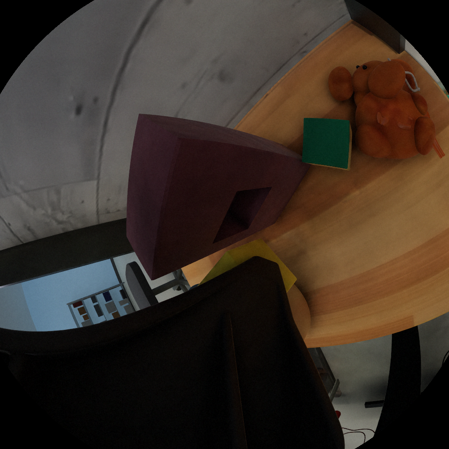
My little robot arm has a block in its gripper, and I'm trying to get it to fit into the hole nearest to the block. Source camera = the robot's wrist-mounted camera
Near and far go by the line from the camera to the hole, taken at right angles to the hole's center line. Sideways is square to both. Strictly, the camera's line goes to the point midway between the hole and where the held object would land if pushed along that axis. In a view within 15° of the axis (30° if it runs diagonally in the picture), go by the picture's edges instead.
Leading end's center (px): (229, 262)
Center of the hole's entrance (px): (243, 214)
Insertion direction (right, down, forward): [-0.65, -0.64, 0.41]
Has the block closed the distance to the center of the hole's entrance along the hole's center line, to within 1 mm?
No
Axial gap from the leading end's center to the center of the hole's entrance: 0.0134 m
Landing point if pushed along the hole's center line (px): (212, 243)
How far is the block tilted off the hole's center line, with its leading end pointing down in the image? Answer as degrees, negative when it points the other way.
-5
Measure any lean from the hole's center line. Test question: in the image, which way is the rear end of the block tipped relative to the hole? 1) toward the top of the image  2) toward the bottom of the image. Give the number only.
2
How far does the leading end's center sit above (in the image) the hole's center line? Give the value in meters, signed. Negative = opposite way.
-0.0227
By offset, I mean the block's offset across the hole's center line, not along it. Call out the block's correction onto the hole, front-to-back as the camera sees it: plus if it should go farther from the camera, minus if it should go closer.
+2.2 mm
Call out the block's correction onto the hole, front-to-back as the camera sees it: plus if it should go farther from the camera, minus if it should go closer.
+2.2 mm
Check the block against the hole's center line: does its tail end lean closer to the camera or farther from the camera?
Farther
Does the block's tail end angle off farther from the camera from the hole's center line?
Yes
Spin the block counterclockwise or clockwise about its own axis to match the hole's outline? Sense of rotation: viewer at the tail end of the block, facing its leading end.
Counterclockwise
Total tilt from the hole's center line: 5°
